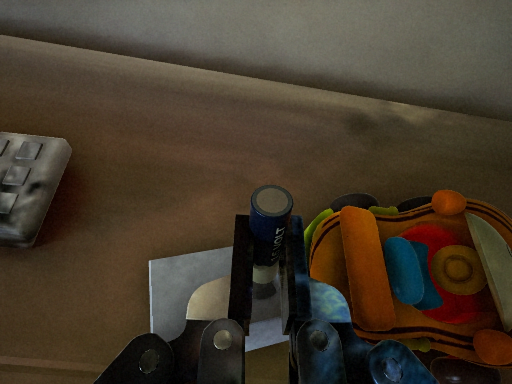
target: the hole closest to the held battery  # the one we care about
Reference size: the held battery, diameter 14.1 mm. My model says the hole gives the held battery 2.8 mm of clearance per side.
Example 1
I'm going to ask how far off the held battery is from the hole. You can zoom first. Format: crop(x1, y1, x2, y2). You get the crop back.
crop(160, 150, 370, 360)
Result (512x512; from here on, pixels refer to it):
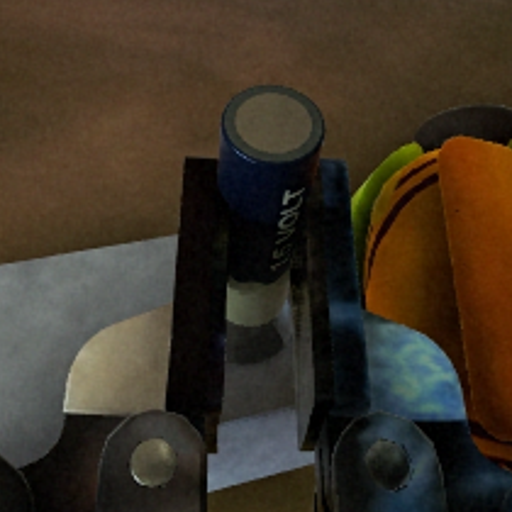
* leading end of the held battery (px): (248, 293)
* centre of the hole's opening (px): (240, 316)
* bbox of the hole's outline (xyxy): [187, 273, 293, 364]
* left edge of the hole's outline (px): (187, 308)
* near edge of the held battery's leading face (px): (243, 329)
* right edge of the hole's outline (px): (293, 325)
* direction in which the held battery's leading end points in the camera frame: [-0.05, 0.65, 0.76]
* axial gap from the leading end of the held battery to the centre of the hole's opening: 2.8 mm
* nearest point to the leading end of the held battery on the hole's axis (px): (241, 307)
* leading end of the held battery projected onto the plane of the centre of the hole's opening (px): (246, 302)
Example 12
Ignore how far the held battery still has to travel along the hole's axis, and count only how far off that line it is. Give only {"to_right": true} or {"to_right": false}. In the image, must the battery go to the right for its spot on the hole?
{"to_right": false}
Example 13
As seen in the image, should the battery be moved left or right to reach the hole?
Left
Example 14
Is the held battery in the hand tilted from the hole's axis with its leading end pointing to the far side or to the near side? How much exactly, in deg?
11° to the far side
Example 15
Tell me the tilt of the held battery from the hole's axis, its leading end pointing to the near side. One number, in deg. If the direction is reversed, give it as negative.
-11
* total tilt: 11°
